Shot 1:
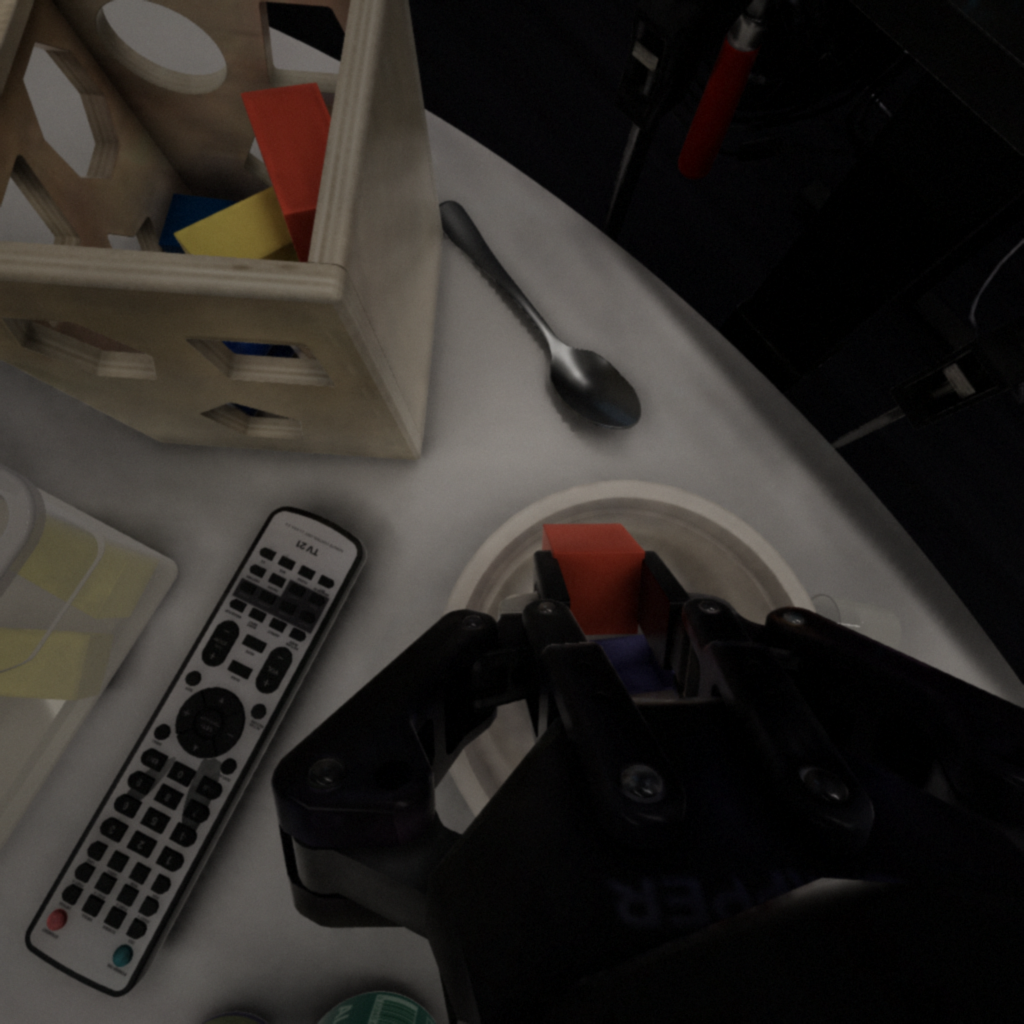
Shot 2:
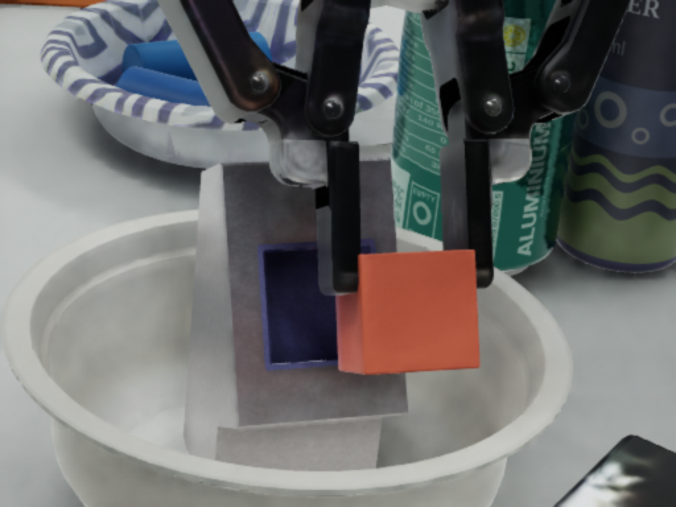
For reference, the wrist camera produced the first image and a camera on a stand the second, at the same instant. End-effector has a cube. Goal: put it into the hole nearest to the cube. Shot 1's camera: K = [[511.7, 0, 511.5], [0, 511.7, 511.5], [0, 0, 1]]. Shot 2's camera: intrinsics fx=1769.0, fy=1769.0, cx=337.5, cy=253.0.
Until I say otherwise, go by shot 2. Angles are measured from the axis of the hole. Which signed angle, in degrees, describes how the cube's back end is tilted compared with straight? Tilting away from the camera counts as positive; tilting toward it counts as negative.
-5°
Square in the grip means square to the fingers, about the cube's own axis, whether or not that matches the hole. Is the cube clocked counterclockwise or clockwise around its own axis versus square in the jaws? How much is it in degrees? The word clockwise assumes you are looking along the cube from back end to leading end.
1° counterclockwise
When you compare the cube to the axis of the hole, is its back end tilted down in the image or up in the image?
down
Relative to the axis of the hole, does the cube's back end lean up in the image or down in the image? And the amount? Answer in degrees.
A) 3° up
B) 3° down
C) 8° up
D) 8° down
B
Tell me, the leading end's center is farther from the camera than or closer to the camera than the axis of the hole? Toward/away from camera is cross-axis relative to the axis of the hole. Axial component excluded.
farther
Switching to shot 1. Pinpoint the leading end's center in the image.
(585, 614)
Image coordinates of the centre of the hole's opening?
(624, 663)
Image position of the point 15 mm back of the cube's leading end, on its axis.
(587, 575)
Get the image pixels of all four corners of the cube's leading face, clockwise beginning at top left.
(540, 597), (615, 596), (638, 634), (550, 636)
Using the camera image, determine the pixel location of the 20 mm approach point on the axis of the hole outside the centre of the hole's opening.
(623, 615)
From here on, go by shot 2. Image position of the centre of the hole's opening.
(320, 303)
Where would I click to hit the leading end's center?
(390, 311)
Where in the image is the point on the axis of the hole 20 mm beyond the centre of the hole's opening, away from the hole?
(343, 301)
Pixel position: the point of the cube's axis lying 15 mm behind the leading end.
(405, 313)
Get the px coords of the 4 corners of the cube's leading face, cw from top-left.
(333, 257), (442, 252), (447, 364), (338, 370)
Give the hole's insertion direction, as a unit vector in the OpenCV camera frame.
[-0.30, 0.06, 0.95]
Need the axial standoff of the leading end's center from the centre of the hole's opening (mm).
19.8
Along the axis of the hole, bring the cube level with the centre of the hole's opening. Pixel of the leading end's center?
(366, 313)
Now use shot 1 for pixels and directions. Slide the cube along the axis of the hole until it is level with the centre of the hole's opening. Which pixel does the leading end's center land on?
(587, 661)
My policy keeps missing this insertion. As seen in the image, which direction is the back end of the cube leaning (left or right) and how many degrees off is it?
Right, 4 degrees
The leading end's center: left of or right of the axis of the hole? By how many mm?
13.2 mm left
